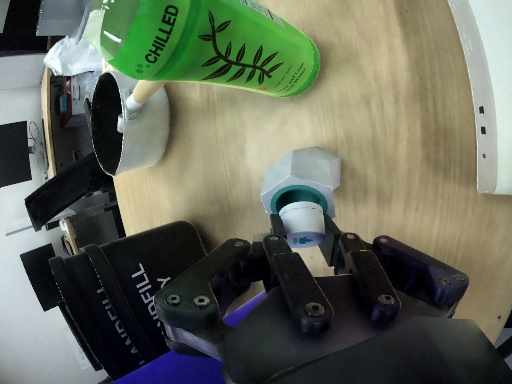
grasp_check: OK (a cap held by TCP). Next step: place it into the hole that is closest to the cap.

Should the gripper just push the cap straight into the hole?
Not yet. Tilt the cap's rear end 7.4 deg to the left and 16.0 deg toward the viewer, pivoting on its leading end. Move the cap 1.6 mm to the left and 3.0 mm away from the viewer. Then push it straight in.
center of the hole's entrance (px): (298, 207)
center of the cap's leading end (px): (300, 212)
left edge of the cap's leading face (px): (279, 213)
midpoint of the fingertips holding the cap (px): (298, 226)
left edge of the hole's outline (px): (275, 206)
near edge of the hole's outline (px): (299, 189)
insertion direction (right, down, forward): [0.17, -0.65, 0.74]
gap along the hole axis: 8.0 mm
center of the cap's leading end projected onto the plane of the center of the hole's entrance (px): (301, 204)
